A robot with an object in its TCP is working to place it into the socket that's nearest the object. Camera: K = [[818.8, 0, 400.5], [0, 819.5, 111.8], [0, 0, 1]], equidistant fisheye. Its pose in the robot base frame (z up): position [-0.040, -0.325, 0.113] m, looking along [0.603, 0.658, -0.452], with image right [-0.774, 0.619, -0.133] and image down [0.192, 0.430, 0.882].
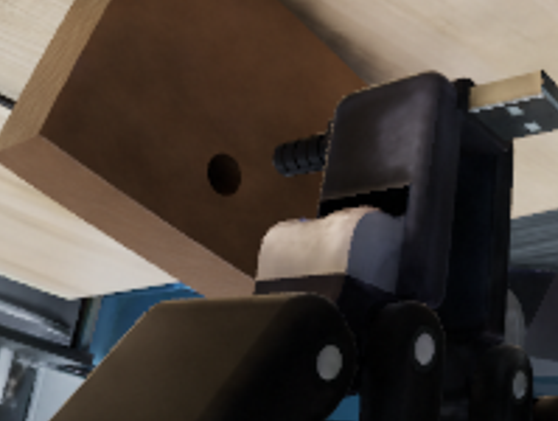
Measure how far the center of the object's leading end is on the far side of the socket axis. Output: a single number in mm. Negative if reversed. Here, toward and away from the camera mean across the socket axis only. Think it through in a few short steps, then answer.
Leading end at (282, 160), socket at (224, 174)
Gap along the axis ≈ 21.5 mm
Pushed straight in, it lands at (213, 176)
Its miss has a component of 10.9 px closer to the camera
Scale that way ≈ 3.63 px/mm
Offset = 10.9 / 3.63 = 3.0 mm
So: -3.0
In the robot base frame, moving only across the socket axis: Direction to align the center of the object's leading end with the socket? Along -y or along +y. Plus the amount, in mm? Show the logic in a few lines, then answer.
Move down in the image ≈ 0.2 mm, along [0.00, 0.54, 0.84]
Move farther from the camera ≈ 3.0 mm, along [0.00, 0.84, -0.54]
y: 0.2 × 0.54 + 3.0 × 0.84 = 2.6 mm
So: 2.6 mm +y
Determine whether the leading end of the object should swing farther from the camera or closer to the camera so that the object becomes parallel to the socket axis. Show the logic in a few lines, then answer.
Leading end at (282, 160)
50 mm back along its center line: (518, 108)
If it were straight, that would be at (506, 109)
The difference has a component of 12.2 px farther from the camera
At about 3.15 px/mm, that's 12.2 / 3.15 = 3.9 mm
Its back end leans asin(3.9 / 50) = 4° that way, so its leading end points closer to the camera
So: farther
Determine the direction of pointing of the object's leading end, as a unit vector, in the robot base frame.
[1.00, -0.07, 0.04]
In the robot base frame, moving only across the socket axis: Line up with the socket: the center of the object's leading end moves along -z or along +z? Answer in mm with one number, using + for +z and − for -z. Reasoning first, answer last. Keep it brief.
Move down in the image ≈ 0.2 mm, along [0.00, 0.54, 0.84]
Move farther from the camera ≈ 3.0 mm, along [0.00, 0.84, -0.54]
z: 0.2 × 0.84 + 3.0 × -0.54 = -1.5 mm
So: -1.5
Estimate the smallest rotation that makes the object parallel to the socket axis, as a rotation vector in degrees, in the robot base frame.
[0, 2, 4]
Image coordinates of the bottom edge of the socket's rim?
(229, 195)
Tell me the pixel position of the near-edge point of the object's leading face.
(271, 163)
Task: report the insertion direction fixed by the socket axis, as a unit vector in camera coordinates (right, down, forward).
[-0.77, 0.19, 0.60]
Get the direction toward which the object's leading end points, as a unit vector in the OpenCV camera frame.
[-0.82, 0.20, 0.54]
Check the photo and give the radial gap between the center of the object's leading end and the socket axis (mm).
3.0
